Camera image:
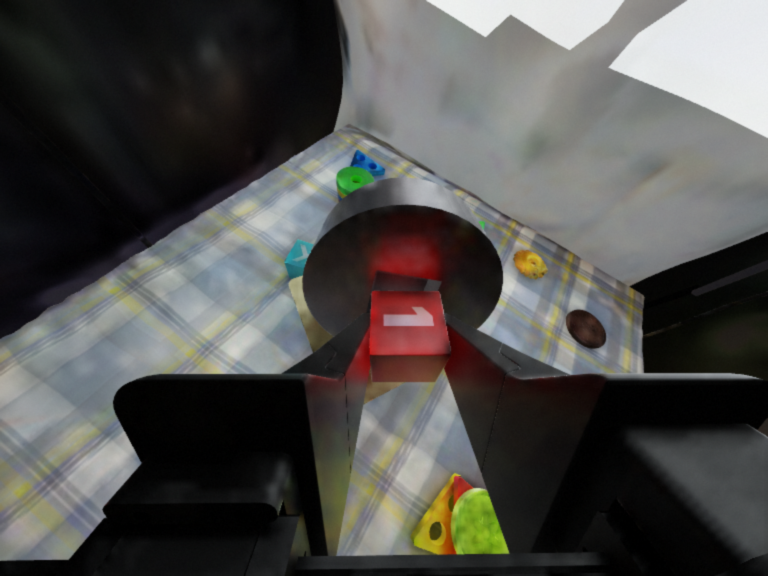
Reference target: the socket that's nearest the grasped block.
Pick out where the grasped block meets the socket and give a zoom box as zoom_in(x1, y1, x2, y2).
zoom_in(310, 250, 490, 430)
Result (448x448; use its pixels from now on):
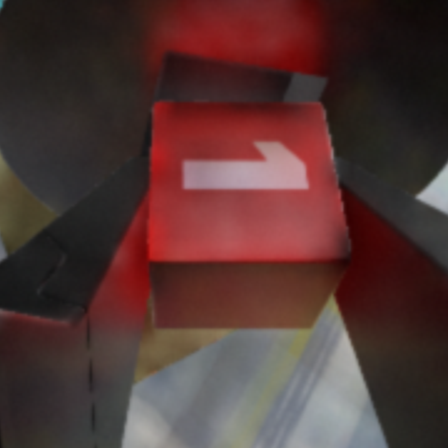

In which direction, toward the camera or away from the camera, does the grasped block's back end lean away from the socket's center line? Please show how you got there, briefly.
If it were straight, the grasped block would be seen about 46° from end-on
It's seen about 56° from end-on
Its back end leans 56 - 46 = 10° away from the camera, so its leading end points toward the camera
Answer: away

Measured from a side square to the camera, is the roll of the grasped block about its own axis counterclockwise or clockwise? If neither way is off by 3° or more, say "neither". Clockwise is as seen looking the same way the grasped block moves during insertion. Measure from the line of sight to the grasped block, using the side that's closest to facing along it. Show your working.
Across its leading end, its midline runs from (154, 148) to (308, 149)
Square to the camera, that would run from (155, 153) to (309, 144)
So it's rolled about 7° clockwise
Answer: clockwise

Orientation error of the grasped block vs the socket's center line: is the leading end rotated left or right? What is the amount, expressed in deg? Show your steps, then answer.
Leading end at (231, 148)
20 mm back along its center line: (238, 246)
If it were straight, that would be at (236, 235)
The difference has a component of 0.7 px right
At about 5.94 px/mm, that's 0.7 / 5.94 = 0.1 mm
Its back end leans asin(0.1 / 20) = 0° that way
Answer: 0°

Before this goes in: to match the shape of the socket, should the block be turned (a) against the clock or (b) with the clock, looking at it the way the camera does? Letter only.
b

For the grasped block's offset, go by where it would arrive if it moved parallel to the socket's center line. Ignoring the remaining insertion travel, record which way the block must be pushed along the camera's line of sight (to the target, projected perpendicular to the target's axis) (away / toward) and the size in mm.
Toward, 2.7 mm

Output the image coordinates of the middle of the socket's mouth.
(226, 126)

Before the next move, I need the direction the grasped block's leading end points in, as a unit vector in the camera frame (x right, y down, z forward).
[-0.01, -0.78, 0.63]

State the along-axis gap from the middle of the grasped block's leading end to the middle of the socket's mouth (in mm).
3.5

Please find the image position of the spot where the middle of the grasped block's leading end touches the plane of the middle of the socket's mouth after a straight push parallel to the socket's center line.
(231, 135)

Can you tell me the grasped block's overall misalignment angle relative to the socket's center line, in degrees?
11
